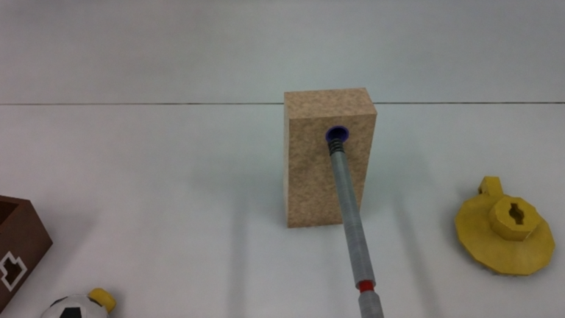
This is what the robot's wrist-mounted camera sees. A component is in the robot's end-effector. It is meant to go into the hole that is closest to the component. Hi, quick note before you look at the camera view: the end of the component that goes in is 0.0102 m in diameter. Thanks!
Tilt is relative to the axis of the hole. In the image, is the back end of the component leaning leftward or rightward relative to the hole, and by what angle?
Leftward, 3°
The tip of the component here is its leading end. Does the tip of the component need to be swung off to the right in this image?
No.
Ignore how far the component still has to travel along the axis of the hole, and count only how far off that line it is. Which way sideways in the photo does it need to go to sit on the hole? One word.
right
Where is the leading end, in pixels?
(334, 140)
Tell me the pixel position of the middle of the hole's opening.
(337, 135)
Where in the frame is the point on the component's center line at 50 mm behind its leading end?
(346, 193)
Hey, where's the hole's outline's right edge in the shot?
(346, 132)
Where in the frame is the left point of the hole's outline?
(327, 138)
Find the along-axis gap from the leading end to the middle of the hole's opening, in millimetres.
4.7 mm
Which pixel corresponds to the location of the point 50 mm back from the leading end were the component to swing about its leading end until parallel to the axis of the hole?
(351, 193)
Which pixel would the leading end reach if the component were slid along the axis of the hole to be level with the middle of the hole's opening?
(333, 136)
